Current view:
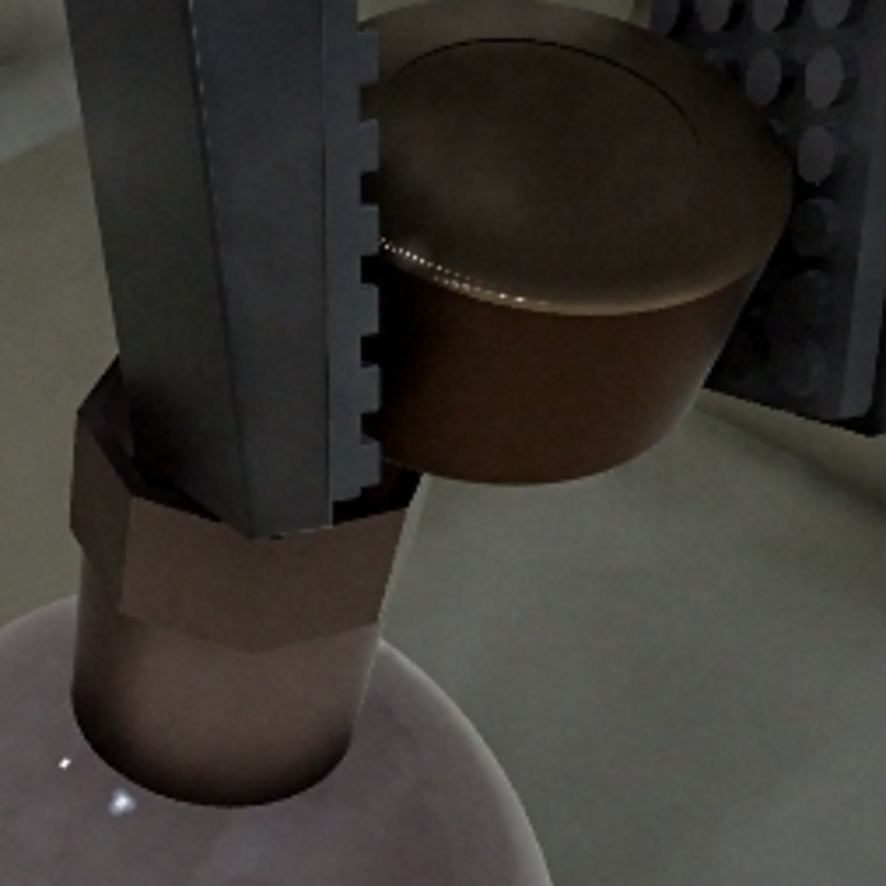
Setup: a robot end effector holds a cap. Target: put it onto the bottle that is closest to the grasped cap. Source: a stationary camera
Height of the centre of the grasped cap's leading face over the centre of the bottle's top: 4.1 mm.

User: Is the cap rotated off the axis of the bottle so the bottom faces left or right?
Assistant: Left
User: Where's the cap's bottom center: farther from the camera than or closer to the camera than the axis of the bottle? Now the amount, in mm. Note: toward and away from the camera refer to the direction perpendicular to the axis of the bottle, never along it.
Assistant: 8.1 mm farther
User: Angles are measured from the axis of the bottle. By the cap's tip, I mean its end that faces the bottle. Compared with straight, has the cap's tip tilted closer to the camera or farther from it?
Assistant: Farther from the camera.
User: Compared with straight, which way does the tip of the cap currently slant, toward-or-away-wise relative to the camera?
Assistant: Away from the camera
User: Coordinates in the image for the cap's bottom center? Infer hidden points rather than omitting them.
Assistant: [469, 327]
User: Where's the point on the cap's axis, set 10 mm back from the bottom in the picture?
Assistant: [515, 197]
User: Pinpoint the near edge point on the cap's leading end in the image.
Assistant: [440, 485]
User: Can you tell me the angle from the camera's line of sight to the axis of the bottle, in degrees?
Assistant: 54.5
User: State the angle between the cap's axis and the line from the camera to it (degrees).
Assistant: 51.2
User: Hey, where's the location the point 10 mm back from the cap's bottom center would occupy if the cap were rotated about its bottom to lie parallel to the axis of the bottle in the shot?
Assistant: [509, 184]
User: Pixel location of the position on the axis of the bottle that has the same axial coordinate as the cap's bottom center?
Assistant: [270, 364]
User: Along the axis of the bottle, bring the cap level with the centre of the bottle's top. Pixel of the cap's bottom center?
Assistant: [454, 380]
